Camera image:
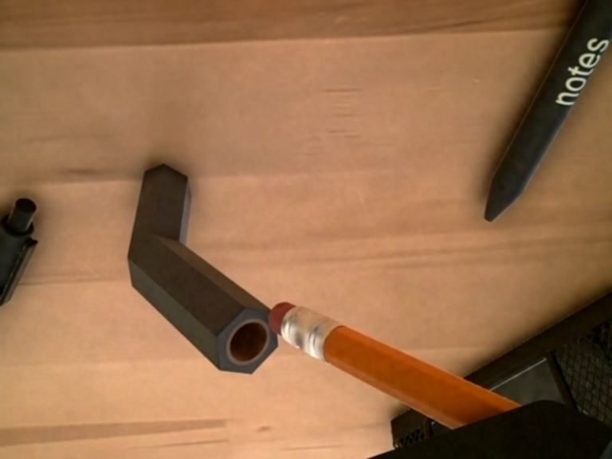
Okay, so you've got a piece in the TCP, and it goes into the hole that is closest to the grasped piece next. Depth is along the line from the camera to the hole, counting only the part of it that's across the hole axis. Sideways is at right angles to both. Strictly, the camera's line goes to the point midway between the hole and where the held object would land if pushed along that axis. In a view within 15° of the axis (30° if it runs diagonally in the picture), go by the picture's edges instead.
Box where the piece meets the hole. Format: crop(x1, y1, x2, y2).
crop(170, 190, 420, 440)
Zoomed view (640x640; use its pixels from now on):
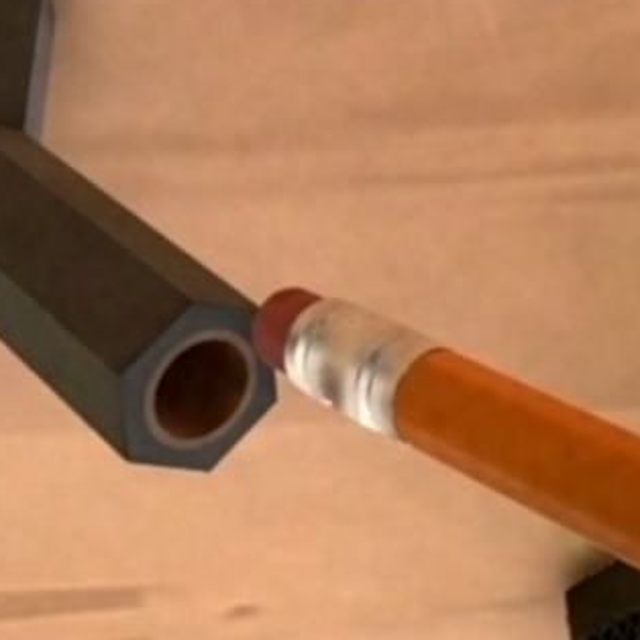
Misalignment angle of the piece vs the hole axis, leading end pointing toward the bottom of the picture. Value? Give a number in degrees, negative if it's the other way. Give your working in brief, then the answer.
Leading end at (281, 324)
30 mm back along its center line: (545, 453)
If it were straight, that would be at (524, 504)
The difference has a component of 52.6 px toward the top of the picture
At about 14.9 px/mm, that's 52.6 / 14.9 = 3.5 mm
Its rear end leans asin(3.5 / 30) = 7° that way, so its leading end points toward the bottom of the picture
=> 7
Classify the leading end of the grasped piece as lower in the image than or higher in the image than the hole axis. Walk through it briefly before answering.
Leading end at (281, 324), hole at (201, 389)
Gap along the axis ≈ 6.9 mm
Pushed straight in, it lands at (236, 290)
Its miss has a component of 99.0 px toward the top of the picture
Scale that way ≈ 12.14 px/mm
Offset = 99.0 / 12.14 = 8.2 mm
=> Higher
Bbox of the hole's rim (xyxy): [153, 339, 248, 439]
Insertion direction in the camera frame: [-0.57, -0.31, 0.76]
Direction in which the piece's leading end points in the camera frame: [-0.62, -0.20, 0.76]
